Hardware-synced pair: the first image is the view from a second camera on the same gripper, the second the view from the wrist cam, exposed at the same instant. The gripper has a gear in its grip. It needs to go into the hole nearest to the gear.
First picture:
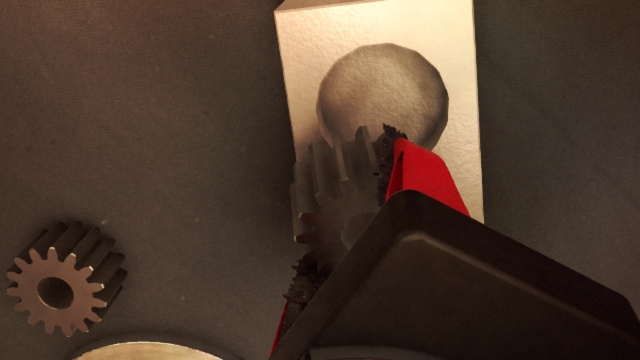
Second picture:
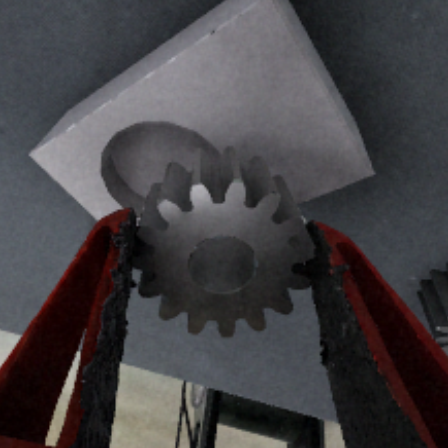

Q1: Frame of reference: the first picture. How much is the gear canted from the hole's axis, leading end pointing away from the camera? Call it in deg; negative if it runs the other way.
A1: -13
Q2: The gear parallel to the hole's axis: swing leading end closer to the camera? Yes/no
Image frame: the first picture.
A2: no
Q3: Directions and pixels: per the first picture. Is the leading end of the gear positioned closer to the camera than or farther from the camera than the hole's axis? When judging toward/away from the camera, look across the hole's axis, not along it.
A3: farther
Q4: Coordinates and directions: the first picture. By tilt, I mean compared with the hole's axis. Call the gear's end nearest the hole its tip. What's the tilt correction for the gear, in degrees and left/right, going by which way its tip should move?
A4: 11° right
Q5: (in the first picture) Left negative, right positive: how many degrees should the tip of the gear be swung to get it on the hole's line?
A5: 11°
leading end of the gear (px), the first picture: (356, 181)
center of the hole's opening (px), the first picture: (381, 109)
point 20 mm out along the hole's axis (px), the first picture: (380, 128)
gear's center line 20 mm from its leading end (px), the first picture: (364, 221)
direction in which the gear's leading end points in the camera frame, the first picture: [-0.09, -0.59, 0.80]
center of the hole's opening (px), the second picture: (163, 178)
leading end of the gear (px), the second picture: (218, 215)
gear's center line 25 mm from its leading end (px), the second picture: (222, 265)
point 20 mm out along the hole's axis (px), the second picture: (149, 219)
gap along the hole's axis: 18 mm
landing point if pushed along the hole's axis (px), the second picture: (224, 178)
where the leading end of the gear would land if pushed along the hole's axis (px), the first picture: (358, 161)
